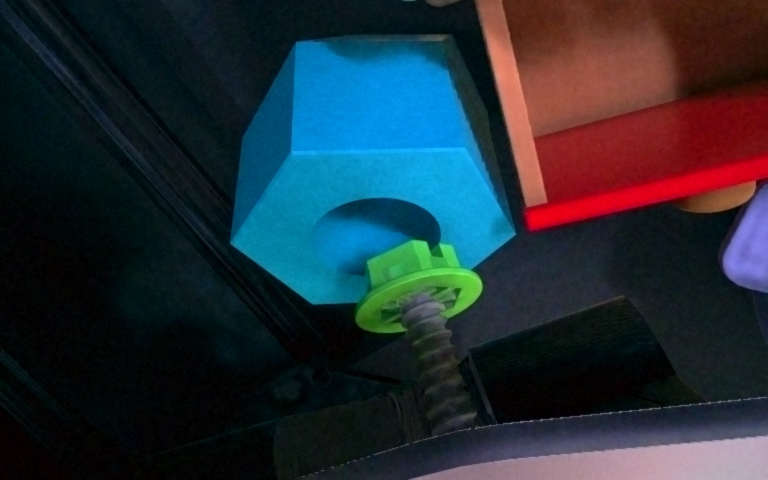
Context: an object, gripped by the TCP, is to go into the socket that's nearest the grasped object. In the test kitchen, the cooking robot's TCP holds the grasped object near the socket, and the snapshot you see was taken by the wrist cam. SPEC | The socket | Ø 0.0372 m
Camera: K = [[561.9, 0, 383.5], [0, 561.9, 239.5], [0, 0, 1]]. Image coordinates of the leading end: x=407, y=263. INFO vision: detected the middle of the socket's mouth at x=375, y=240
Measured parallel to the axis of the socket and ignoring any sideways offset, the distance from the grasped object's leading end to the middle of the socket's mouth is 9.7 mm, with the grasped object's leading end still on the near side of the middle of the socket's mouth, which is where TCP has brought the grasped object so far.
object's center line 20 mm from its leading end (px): x=427, y=331
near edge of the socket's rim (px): x=370, y=198
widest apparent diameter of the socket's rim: 131 px
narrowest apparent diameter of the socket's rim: 78 px
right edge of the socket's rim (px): x=440, y=234
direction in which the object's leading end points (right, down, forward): [-0.24, -0.84, 0.48]
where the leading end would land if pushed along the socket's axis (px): x=403, y=235
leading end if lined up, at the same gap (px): x=377, y=269
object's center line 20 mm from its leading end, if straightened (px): x=414, y=329
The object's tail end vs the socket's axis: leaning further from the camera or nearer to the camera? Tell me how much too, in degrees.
7° further
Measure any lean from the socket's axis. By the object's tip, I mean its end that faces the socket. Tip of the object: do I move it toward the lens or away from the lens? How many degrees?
Away from the lens, 7°
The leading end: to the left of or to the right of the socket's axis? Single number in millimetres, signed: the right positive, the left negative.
+8
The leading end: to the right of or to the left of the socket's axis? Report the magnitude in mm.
8 mm right
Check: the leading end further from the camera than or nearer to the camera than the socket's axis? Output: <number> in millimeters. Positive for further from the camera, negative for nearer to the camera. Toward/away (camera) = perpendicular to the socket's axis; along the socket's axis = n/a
-1
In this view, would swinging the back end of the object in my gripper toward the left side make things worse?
No
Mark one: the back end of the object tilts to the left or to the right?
right
